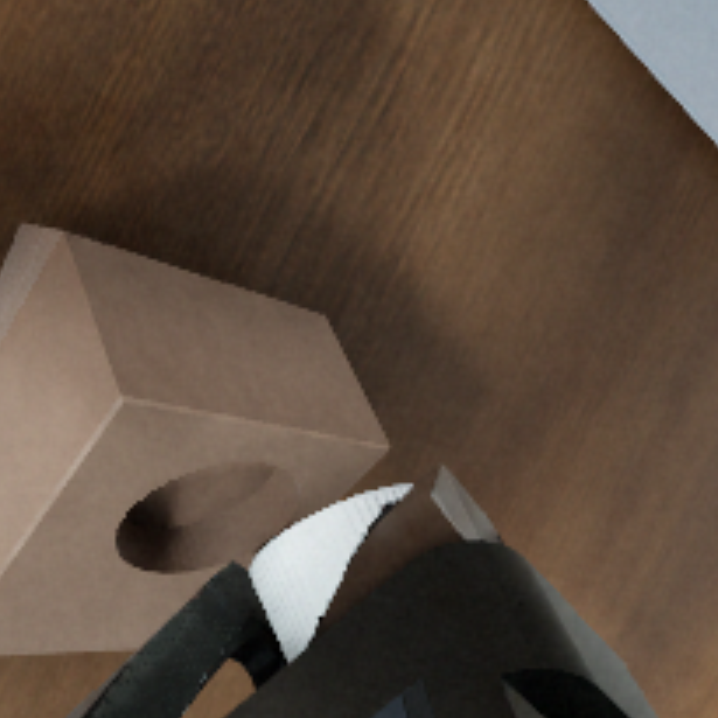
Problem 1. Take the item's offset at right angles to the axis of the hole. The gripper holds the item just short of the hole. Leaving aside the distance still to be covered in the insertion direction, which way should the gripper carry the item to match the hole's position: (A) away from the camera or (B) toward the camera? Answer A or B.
A

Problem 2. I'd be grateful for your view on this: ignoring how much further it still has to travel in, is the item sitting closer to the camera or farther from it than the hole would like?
closer

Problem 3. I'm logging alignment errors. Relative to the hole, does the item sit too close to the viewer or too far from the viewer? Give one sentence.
It sits too close to the viewer.

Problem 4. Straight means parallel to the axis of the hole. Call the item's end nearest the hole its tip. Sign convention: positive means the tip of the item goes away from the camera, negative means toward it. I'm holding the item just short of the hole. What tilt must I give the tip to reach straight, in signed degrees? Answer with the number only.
10

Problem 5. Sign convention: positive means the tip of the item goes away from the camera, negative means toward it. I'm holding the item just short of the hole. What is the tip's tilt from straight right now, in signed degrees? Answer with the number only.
-10

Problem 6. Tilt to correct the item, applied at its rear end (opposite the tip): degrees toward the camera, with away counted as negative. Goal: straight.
10°

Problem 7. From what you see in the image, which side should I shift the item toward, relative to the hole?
The left

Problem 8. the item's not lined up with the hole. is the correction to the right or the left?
to the left

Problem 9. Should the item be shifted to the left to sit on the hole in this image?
Yes
